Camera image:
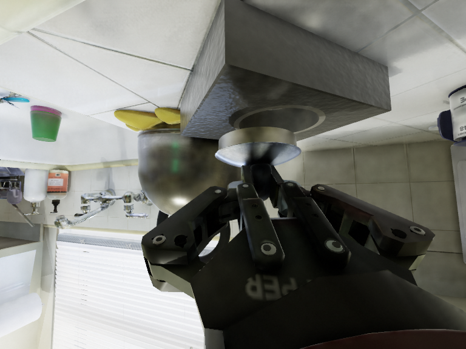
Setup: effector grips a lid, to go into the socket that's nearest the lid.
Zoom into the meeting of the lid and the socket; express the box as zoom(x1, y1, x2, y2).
zoom(140, 50, 390, 300)
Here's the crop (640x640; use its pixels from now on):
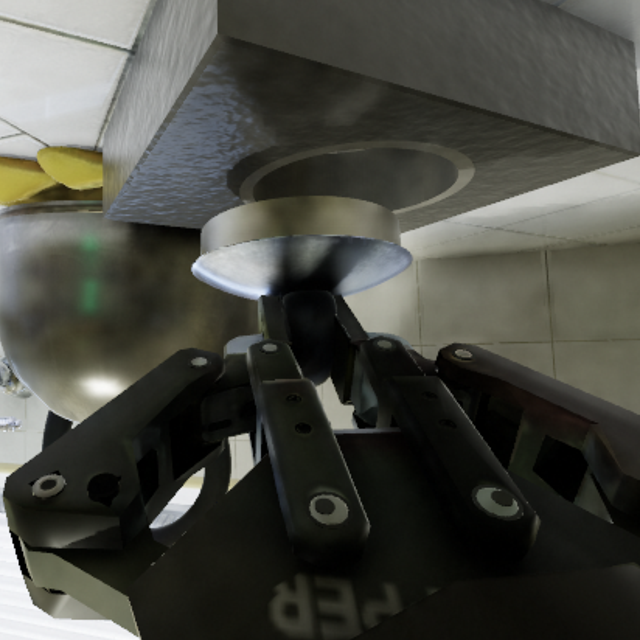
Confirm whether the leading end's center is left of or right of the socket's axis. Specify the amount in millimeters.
Left, 20 mm
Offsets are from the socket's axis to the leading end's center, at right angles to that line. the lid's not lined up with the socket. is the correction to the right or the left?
to the right
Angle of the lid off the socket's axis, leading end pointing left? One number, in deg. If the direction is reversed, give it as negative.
1
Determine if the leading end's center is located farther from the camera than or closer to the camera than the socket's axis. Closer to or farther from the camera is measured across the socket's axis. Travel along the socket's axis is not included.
Closer
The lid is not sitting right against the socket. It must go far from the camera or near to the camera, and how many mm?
Far from the camera, by 18 mm.
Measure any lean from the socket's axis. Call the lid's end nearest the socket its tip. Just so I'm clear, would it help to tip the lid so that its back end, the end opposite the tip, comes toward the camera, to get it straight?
No
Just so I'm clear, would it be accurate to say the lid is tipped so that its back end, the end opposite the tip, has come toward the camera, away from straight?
Yes
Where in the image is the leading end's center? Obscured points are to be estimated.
[297, 235]
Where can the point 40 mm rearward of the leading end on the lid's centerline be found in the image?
[301, 348]
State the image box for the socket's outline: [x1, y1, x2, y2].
[252, 148, 458, 218]
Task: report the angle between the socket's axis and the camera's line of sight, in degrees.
71°
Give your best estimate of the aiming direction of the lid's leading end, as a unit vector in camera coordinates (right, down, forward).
[-0.01, -0.99, 0.16]
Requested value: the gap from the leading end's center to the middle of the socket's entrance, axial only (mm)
21 mm
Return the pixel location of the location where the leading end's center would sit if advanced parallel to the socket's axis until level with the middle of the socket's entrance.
[296, 177]
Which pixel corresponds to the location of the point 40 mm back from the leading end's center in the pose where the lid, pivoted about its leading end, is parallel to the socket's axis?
[300, 348]
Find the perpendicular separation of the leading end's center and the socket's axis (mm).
27 mm
